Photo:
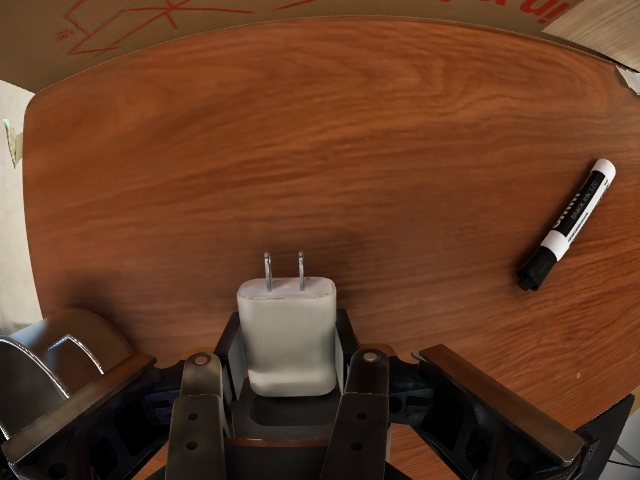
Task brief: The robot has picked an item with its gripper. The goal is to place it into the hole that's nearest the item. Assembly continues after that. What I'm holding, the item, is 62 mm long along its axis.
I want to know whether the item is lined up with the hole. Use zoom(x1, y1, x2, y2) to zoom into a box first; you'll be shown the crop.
zoom(110, 190, 400, 480)
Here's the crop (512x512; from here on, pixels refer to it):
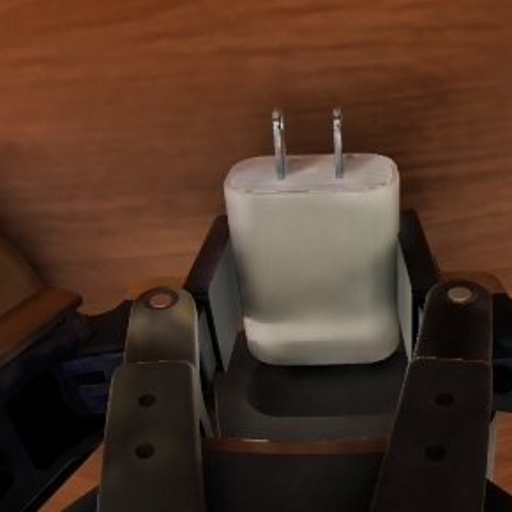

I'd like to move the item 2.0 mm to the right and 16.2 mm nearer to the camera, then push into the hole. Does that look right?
No. Swing the item's back end 8.4 degrees further from the camera, pivoting on its leading end. Then make that move, and slide it straight in.

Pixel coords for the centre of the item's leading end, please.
x=323, y=336

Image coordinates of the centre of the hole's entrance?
x=336, y=381

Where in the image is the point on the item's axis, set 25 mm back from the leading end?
x=317, y=256

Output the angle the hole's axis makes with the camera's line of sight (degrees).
54.3

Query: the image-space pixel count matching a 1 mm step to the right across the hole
4.2

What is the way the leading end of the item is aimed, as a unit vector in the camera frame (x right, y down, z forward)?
[0.02, 0.97, 0.24]

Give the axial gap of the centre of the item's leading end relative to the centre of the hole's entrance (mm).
3.6

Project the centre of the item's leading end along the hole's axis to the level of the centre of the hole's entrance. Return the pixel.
x=324, y=347

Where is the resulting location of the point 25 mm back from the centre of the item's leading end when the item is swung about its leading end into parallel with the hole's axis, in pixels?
x=316, y=249
